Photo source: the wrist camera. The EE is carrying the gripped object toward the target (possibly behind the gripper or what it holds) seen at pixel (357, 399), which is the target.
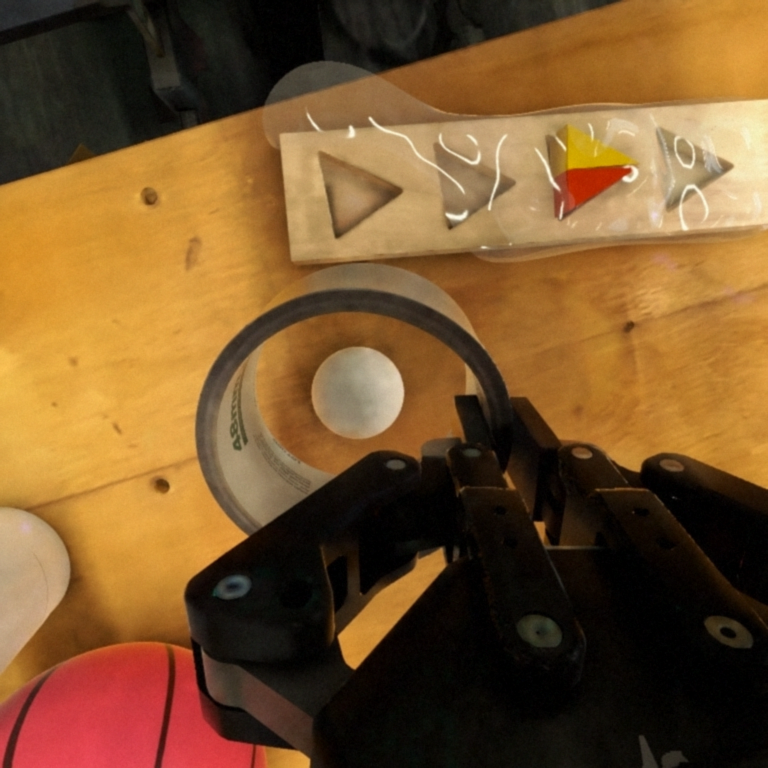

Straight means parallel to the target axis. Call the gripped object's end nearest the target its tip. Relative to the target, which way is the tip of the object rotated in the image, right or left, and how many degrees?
Right, 3 degrees
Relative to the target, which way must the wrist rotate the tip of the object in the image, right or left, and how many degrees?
Left, 3 degrees
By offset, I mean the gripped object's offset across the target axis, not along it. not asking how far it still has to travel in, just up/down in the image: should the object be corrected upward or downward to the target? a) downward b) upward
a
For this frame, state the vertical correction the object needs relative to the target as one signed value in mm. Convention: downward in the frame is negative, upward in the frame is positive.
-7.5 mm
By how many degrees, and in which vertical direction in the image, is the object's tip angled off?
14° up
